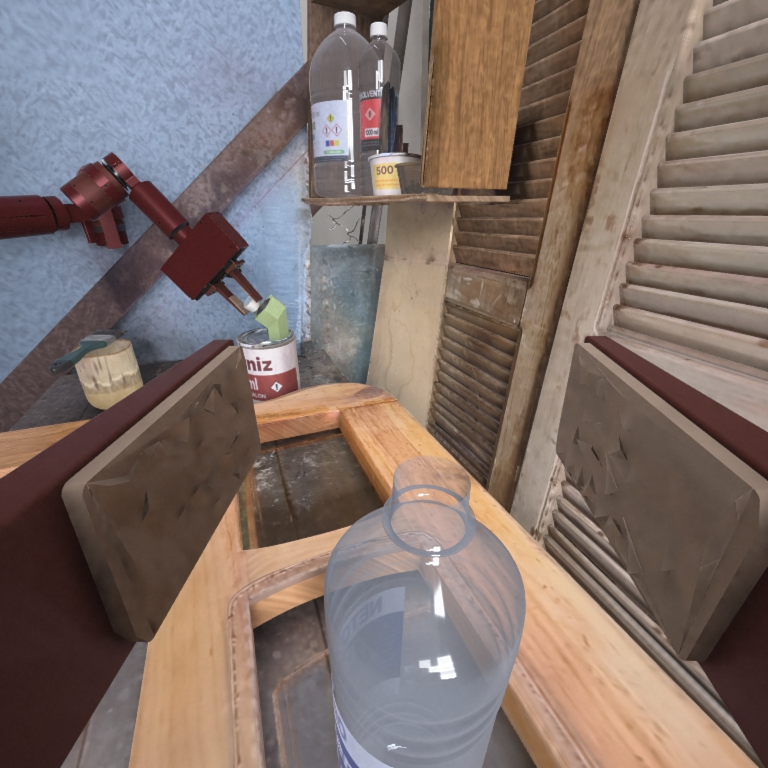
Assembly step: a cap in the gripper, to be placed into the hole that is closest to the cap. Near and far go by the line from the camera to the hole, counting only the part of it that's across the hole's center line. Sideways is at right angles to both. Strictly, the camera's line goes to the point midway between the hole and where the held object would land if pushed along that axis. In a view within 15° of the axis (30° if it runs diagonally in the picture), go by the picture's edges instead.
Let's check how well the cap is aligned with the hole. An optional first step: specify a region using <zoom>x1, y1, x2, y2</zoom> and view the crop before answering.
<zoom>200, 260, 300, 360</zoom>
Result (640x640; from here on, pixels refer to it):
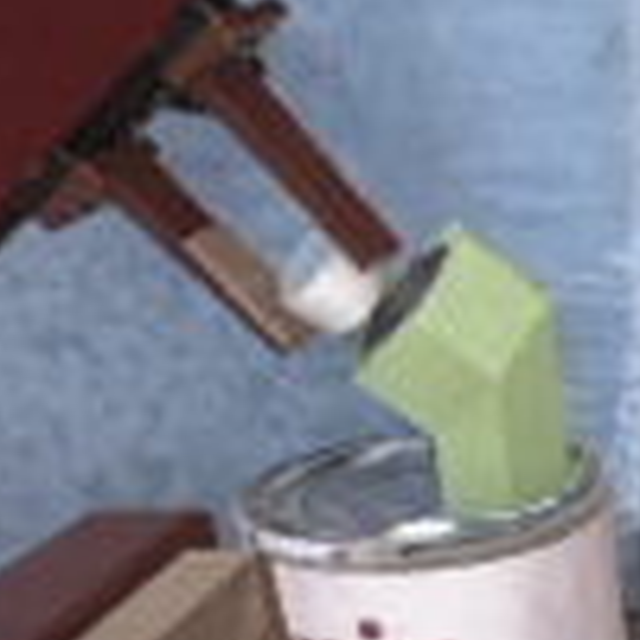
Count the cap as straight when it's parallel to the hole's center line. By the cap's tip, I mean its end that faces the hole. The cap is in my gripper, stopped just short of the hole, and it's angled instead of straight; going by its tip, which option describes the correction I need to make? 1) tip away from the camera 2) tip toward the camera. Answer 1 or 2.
2
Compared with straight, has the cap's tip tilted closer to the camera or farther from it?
Farther from the camera.
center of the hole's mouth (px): [404, 297]
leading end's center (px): [358, 293]
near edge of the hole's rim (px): [414, 305]
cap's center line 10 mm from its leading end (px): [329, 274]
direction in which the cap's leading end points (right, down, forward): [0.64, 0.42, 0.64]
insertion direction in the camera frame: [0.67, 0.53, 0.53]
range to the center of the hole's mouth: 78.0 cm
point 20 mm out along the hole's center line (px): [346, 253]
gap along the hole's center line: 7.2 mm
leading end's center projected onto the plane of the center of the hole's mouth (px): [379, 308]
